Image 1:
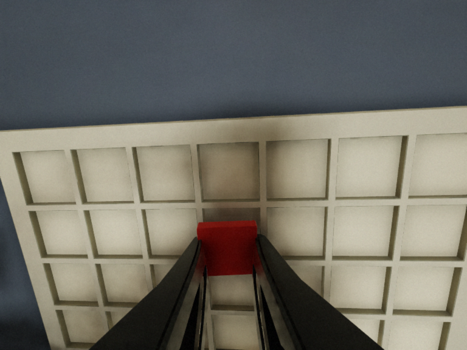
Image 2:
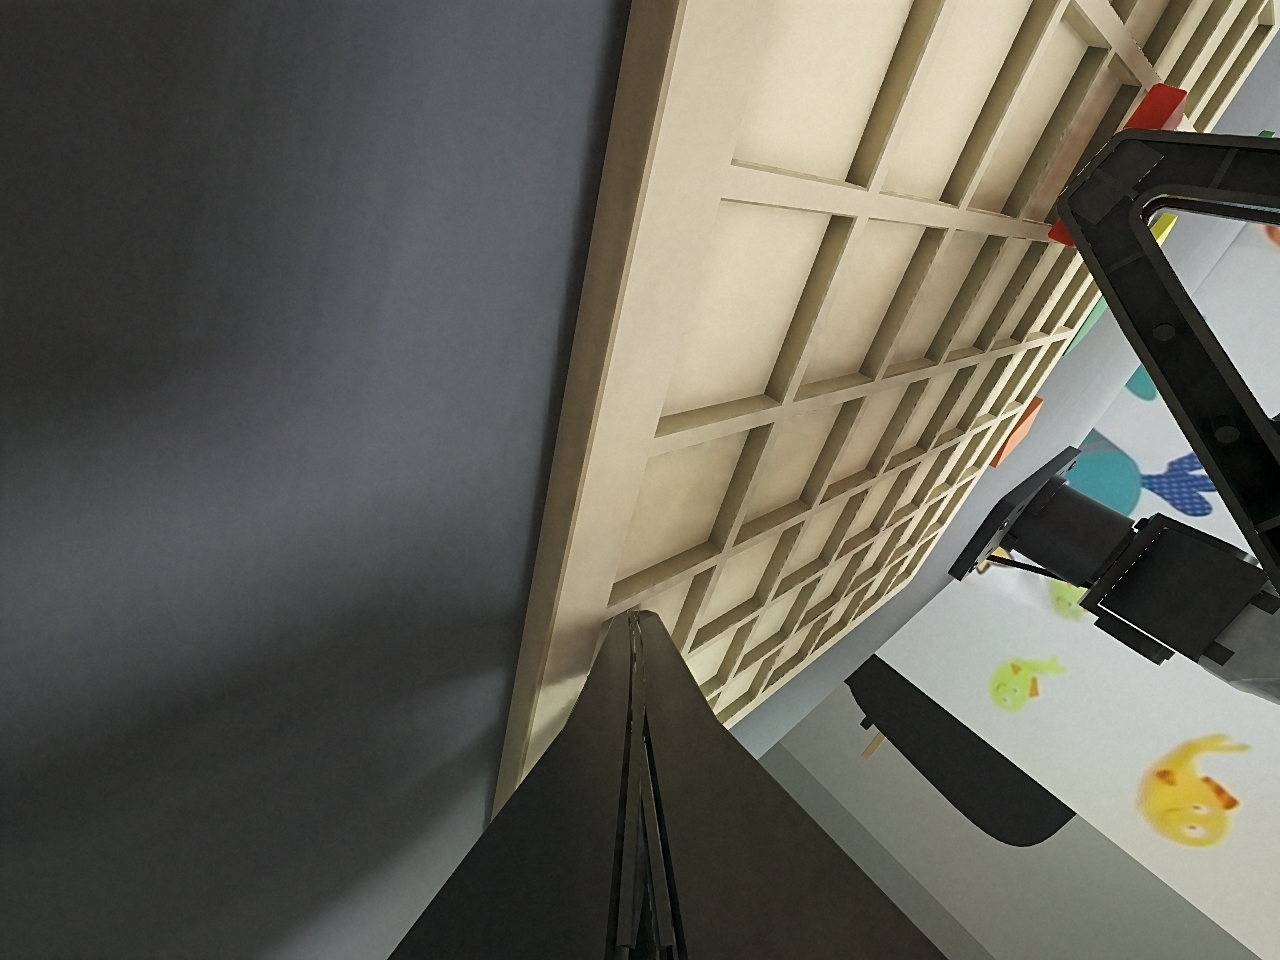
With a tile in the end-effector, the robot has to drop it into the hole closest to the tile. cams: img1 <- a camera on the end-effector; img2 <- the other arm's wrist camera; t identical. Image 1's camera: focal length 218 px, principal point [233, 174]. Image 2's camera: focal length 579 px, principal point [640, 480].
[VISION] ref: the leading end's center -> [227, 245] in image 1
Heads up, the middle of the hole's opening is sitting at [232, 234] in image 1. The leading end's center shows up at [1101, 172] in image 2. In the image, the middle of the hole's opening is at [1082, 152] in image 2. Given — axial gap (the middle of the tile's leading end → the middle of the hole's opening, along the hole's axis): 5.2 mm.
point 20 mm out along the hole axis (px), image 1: [227, 260]
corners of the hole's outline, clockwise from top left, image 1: [202, 208], [259, 207], [261, 259], [206, 259]
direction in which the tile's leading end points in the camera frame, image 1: [-0.04, -0.32, 0.95]
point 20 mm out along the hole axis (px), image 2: [1203, 178]
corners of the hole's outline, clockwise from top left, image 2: [1115, 52], [1141, 86], [1058, 227], [1022, 220]
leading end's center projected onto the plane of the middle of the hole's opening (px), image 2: [1072, 165]
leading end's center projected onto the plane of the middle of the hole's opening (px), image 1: [228, 239]
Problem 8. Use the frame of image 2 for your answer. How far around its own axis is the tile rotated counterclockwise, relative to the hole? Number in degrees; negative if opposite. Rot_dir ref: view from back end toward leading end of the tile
-2
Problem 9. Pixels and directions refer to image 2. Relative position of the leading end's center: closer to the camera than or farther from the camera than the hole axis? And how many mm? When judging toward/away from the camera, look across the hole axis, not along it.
closer, 1.9 mm
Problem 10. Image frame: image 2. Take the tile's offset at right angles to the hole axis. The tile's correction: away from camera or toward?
Away from the camera.
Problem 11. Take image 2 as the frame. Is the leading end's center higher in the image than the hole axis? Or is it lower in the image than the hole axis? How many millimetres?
lower, 2.3 mm
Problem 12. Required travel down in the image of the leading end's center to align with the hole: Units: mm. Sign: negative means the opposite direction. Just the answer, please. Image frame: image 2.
-2.3
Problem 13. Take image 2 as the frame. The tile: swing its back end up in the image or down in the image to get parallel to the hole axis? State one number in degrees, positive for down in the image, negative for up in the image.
-6
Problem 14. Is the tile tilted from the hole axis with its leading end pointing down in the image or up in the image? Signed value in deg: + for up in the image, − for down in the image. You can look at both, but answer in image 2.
6
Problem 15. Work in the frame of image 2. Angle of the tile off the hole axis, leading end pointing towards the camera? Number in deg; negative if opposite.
6
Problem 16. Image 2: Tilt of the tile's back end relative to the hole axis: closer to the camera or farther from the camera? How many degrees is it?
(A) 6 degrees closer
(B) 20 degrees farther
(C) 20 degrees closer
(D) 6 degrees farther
D
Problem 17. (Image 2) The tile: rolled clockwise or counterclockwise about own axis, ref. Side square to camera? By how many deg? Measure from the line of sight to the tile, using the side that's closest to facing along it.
clockwise, 4 degrees
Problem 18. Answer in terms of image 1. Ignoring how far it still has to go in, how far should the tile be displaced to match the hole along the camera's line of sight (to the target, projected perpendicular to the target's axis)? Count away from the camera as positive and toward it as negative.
-2.8 mm
